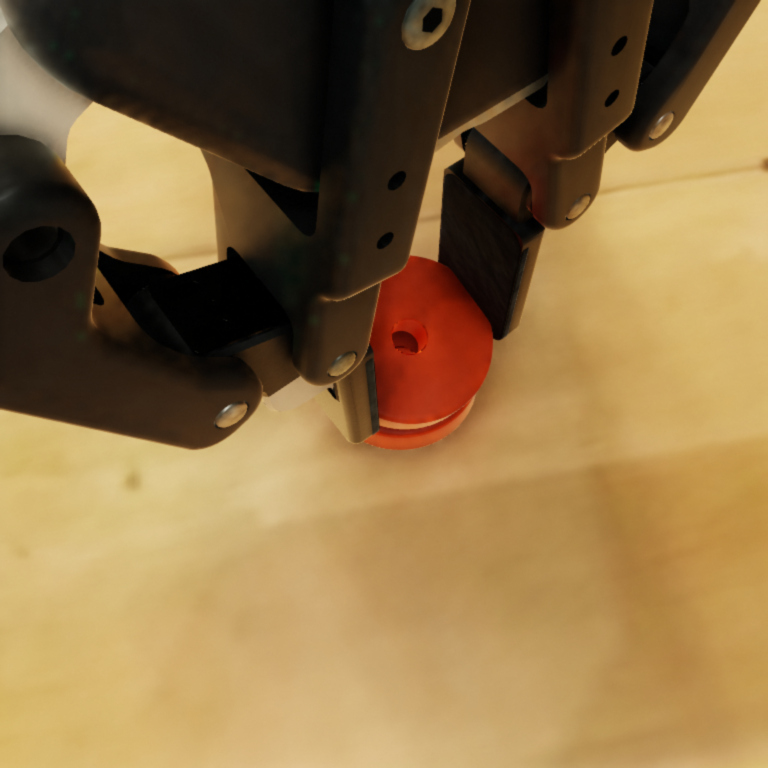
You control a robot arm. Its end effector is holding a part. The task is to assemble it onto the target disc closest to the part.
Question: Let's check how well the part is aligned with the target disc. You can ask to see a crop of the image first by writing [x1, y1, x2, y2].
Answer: [280, 220, 540, 480]
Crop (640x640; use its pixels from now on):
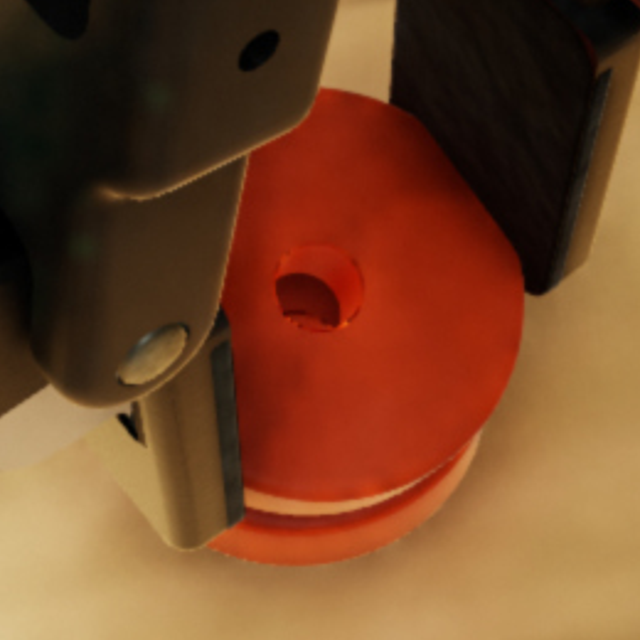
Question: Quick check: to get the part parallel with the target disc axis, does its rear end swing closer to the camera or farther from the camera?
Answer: Farther
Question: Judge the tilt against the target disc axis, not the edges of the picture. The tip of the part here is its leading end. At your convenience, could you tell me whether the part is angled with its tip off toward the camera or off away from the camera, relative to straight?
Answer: Away
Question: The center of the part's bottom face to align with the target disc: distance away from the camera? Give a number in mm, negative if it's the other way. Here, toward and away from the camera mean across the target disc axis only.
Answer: -0.1
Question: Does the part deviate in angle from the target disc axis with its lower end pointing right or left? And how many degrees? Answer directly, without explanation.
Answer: 10 deg left
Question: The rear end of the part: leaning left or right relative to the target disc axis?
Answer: Right
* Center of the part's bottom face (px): (299, 314)
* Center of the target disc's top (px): (295, 347)
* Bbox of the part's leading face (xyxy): [94, 120, 497, 517]
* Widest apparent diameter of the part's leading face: 410 px
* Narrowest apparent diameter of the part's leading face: 387 px
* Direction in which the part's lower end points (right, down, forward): [-0.16, 0.21, 0.97]
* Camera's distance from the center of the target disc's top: 17.2 cm
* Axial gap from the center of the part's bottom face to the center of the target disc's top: 6.4 mm
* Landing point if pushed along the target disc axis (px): (298, 347)
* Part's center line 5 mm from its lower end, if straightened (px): (300, 286)
